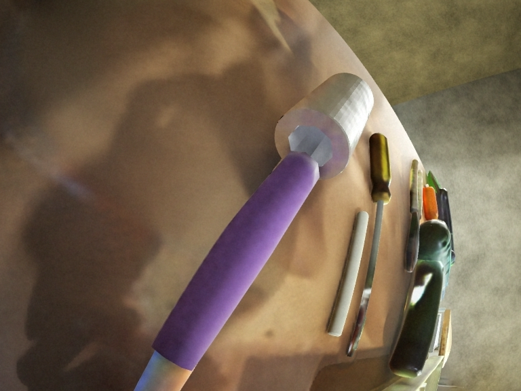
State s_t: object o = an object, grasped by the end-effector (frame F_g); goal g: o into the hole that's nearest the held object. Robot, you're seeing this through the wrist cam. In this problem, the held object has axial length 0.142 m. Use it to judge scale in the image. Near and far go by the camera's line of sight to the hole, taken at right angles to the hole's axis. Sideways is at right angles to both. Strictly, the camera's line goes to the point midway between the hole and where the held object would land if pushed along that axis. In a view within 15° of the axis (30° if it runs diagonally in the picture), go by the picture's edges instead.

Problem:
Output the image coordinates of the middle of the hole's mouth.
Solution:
[310, 146]
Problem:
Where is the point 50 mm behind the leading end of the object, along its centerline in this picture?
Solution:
[200, 303]
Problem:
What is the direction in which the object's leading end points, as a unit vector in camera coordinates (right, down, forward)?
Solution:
[0.50, -0.61, 0.61]
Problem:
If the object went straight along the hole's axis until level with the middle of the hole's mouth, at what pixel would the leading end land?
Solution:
[303, 165]
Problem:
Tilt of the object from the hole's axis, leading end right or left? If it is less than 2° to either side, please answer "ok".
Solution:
ok
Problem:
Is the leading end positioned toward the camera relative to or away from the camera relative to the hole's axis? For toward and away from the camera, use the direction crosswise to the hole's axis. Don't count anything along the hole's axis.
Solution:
Away
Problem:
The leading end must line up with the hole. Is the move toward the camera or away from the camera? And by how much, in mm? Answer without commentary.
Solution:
Toward, 7.6 mm
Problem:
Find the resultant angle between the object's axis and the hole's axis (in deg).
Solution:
0.5°
